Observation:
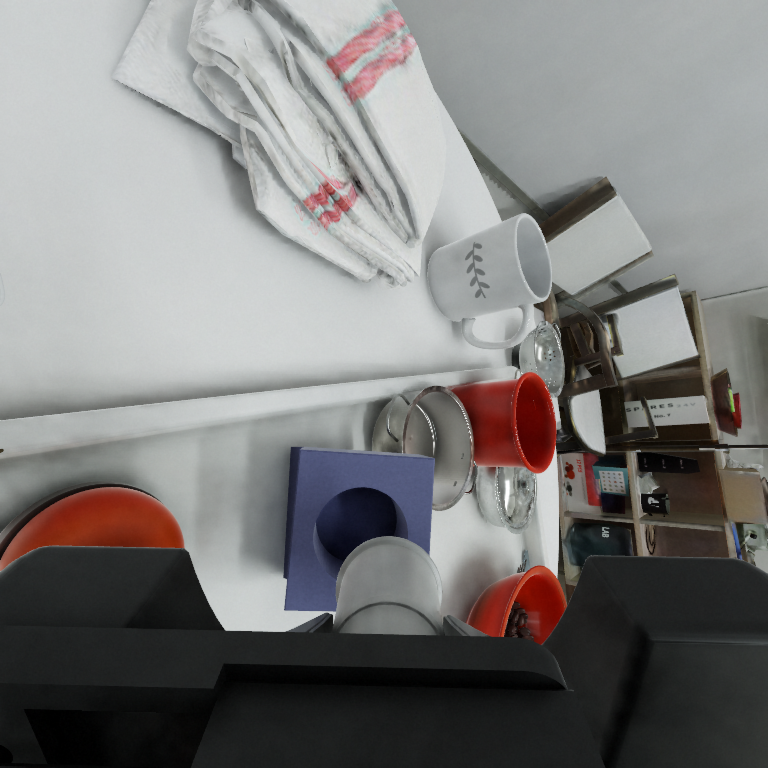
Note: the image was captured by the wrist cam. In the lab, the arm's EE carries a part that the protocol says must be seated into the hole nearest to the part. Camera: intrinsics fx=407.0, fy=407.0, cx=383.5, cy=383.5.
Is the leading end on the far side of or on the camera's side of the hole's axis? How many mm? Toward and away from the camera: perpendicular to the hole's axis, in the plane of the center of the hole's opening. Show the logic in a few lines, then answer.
Leading end at [389, 588], hole at [361, 535]
Gap along the axis ≈ 37.4 mm
Pushed straight in, it lands at [379, 562]
Its miss has a component of 31.2 px away from the camera
Scale that way ≈ 1.94 px/mm
Offset = 31.2 / 1.94 = 16.1 mm
Answer: Far side, 16.1 mm
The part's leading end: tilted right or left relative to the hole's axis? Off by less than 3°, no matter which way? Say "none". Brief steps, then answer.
Leading end at [389, 588]
30 mm back along its center line: [388, 626]
If it were straight, that would be at [400, 619]
The difference has a component of 13.6 px left
At about 2.79 px/mm, that's 13.6 / 2.79 = 4.9 mm
Its back end leans asin(4.9 / 30) = 9° that way, so its leading end points right
Answer: Right
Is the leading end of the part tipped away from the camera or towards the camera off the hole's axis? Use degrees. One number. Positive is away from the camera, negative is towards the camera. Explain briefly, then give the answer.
Leading end at [389, 588]
30 mm back along its center line: [388, 626]
If it were straight, that would be at [400, 619]
The difference has a component of 1.3 px away from the camera
At about 2.84 px/mm, that's 1.3 / 2.84 = 0.5 mm
Its back end leans asin(0.5 / 30) = 1° that way, so its leading end points towards the camera
Answer: -1
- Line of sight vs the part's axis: 24°
